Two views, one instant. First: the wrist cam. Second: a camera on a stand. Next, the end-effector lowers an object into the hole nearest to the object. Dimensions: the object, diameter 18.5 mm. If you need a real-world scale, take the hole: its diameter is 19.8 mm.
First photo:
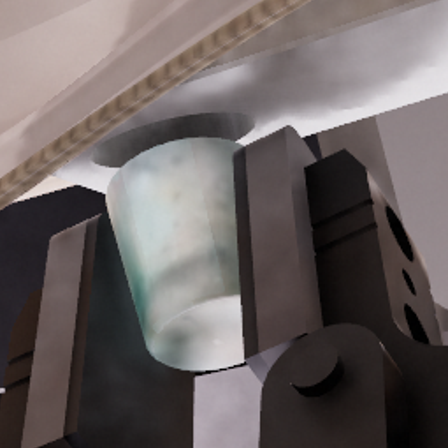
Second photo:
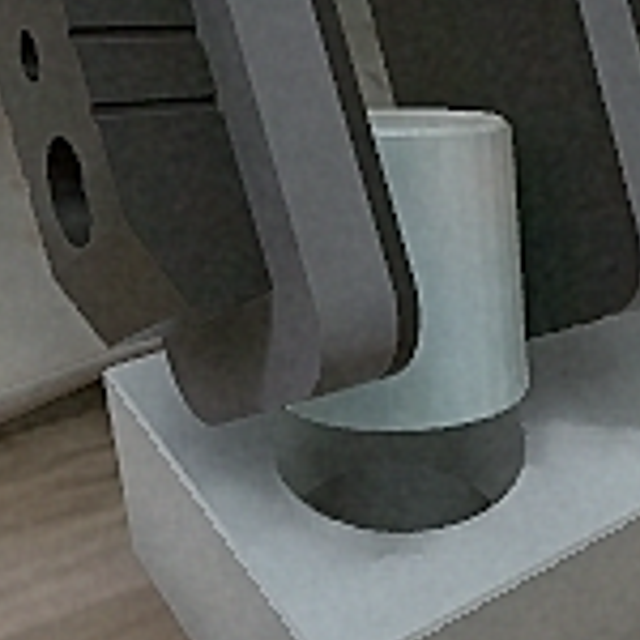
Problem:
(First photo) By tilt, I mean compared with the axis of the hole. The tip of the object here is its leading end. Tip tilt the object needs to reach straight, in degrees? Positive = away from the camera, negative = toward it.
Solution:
-20°
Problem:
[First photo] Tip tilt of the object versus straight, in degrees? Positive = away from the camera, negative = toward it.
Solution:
+20°
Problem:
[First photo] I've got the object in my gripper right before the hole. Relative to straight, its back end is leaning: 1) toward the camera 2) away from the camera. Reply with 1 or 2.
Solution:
1
